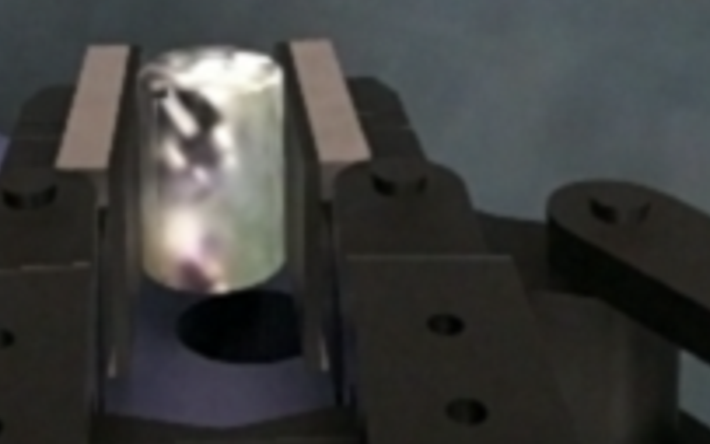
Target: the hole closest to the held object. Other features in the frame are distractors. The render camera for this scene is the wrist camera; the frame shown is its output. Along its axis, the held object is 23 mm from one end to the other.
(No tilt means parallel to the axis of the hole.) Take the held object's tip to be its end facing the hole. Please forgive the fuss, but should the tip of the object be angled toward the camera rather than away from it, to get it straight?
Yes
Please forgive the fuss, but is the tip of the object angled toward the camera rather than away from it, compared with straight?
No
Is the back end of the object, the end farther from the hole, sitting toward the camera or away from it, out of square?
Toward the camera
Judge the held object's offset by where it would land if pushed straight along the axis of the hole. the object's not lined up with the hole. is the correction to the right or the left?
to the right
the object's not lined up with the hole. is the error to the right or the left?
to the left
